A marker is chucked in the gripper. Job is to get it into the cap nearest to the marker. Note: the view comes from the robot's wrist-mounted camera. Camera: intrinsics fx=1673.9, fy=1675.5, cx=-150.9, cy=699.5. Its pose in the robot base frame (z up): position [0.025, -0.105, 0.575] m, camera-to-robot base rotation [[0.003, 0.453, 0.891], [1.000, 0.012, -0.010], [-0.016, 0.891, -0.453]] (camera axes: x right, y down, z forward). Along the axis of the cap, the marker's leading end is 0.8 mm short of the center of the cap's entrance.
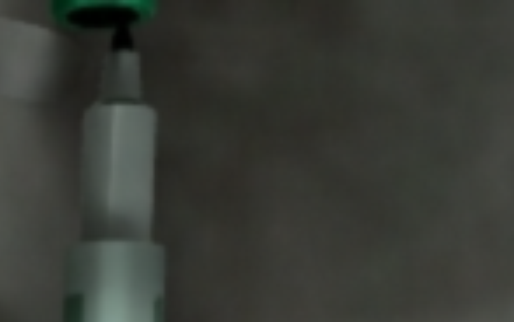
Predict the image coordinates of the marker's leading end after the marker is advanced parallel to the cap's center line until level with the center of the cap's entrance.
[123, 15]
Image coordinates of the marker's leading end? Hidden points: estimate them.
[123, 23]
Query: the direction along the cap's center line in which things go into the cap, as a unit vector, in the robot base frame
[-0.54, 0.00, -0.84]
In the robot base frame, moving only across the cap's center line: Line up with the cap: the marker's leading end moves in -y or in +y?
-y
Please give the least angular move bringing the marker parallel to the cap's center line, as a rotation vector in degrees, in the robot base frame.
[-1, 0, 0]
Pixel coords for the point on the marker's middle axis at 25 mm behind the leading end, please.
[113, 285]
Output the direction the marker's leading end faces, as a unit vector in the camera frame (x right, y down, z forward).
[0.02, -0.99, -0.10]
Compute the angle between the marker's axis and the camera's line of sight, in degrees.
73.7 degrees
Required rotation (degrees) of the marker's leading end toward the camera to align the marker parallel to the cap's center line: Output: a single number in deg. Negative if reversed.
-0.1
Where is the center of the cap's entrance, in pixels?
[102, 16]
